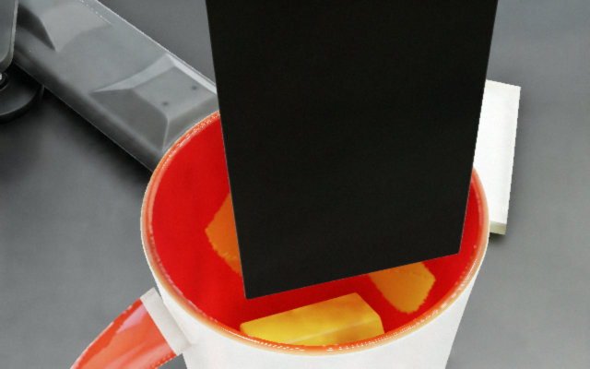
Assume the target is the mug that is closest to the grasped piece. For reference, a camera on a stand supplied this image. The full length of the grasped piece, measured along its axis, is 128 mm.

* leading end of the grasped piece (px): (338, 232)
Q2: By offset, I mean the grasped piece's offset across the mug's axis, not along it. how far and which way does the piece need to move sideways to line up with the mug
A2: 6.2 mm left
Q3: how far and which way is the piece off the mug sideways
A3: 6.2 mm right
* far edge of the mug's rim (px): (315, 91)
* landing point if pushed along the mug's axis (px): (338, 236)
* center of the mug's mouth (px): (314, 205)
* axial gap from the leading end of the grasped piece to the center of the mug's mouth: 1.8 mm
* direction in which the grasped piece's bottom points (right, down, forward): [0.01, 0.63, 0.77]
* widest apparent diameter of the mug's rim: 328 px
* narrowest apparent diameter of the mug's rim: 250 px
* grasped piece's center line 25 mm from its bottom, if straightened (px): (339, 165)
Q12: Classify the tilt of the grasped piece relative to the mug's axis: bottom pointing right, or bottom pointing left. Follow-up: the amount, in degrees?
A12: left, 1 degree
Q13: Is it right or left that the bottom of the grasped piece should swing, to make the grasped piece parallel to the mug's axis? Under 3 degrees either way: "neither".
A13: neither
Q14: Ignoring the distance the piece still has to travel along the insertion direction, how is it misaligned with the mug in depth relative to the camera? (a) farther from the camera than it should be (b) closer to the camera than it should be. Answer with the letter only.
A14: b
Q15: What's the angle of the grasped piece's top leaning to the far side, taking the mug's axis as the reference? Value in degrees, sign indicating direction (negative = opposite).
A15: -2
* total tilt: 2 degrees
